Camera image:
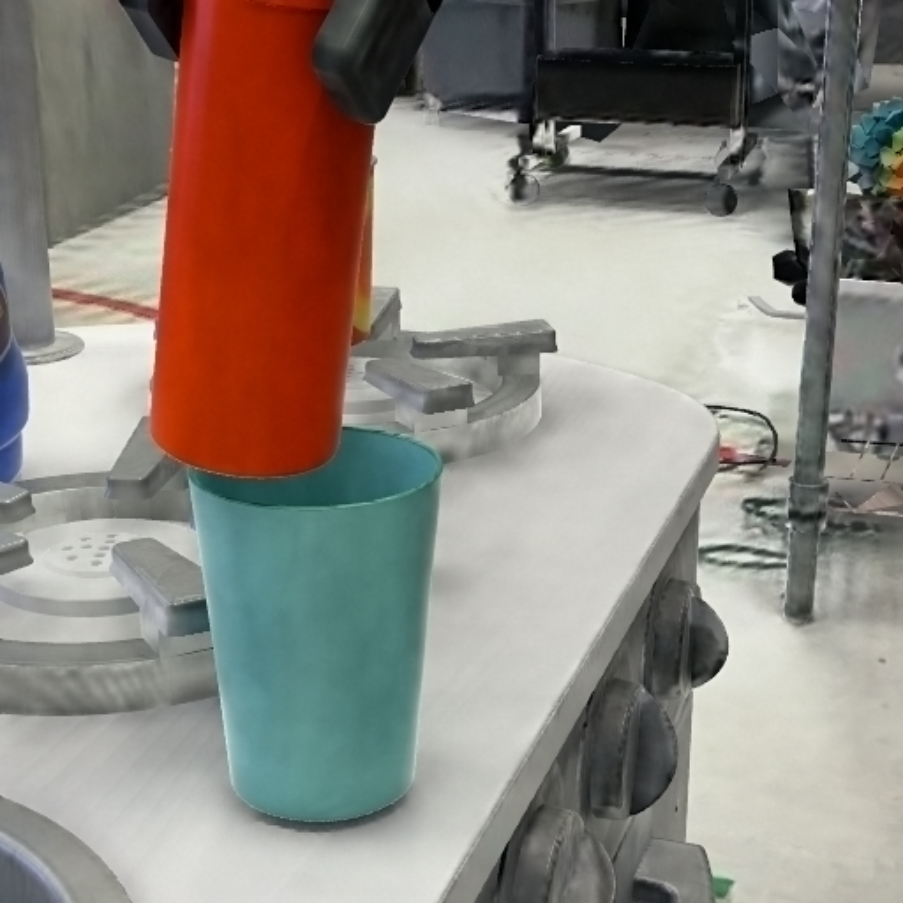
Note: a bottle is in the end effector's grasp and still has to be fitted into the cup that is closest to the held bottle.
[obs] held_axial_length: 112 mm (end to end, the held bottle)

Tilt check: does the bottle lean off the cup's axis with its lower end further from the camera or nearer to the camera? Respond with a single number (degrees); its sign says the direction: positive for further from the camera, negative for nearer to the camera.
6
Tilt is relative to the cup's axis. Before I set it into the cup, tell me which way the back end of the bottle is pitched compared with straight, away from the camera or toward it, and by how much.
Toward the camera by 6°
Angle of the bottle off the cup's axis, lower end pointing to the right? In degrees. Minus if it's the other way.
-7
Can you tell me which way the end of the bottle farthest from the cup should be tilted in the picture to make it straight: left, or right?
Left
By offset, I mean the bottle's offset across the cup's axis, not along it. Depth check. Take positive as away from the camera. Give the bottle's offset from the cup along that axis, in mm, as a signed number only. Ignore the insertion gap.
-7.9
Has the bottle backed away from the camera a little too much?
No
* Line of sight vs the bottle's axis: 66°
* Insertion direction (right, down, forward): [0.00, 0.95, 0.32]
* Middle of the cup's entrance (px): (316, 464)
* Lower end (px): (244, 439)
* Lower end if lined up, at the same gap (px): (315, 424)
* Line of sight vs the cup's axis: 71°
